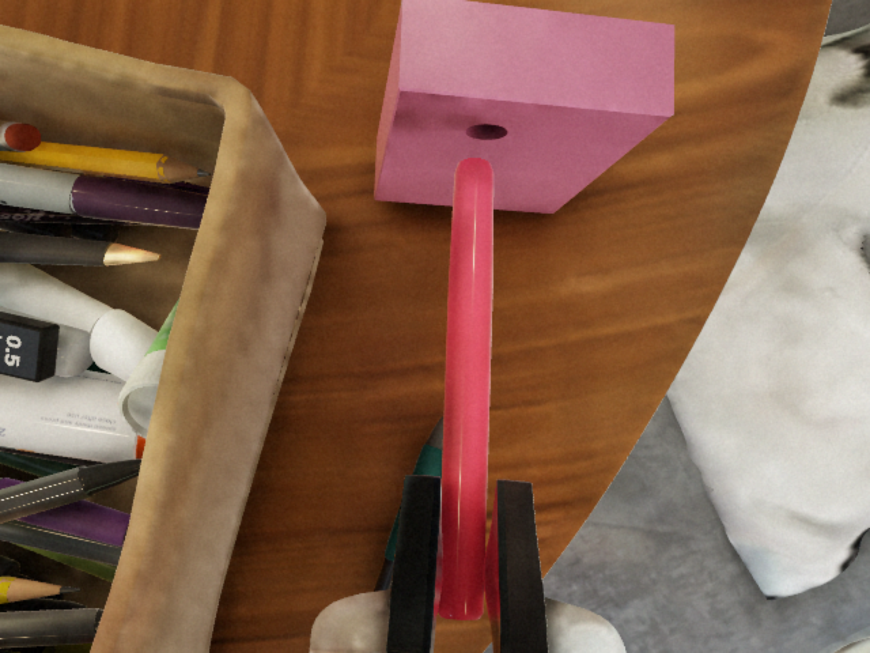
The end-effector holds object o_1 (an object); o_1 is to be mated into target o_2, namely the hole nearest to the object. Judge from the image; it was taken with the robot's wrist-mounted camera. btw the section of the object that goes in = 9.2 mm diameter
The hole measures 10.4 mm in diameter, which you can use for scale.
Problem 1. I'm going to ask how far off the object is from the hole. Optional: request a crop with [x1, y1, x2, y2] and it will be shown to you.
[340, 10, 590, 260]
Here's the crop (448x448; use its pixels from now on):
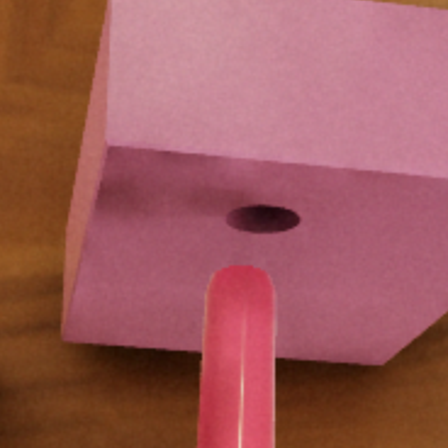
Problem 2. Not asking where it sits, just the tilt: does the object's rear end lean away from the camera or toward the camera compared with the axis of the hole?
toward
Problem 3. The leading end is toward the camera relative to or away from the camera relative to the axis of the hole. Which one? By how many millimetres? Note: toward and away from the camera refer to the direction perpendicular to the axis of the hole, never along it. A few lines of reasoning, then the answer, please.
Leading end at [241, 272], hole at [262, 219]
Gap along the axis ≈ 10.5 mm
Pushed straight in, it lands at [243, 194]
Its miss has a component of 25.3 px toward the camera
Scale that way ≈ 2.87 px/mm
Offset = 25.3 / 2.87 = 8.8 mm
=> toward, 8.8 mm
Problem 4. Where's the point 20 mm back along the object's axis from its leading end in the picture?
[236, 418]
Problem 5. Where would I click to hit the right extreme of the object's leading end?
[272, 273]
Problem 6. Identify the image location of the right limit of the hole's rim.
[300, 220]
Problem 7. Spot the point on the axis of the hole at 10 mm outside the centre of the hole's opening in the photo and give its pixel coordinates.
[260, 291]
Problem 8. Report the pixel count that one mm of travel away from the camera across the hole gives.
2.7
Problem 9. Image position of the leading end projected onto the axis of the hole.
[260, 294]
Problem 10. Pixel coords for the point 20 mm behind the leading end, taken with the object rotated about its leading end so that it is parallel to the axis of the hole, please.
[236, 426]
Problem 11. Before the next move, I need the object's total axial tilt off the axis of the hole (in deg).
10 degrees
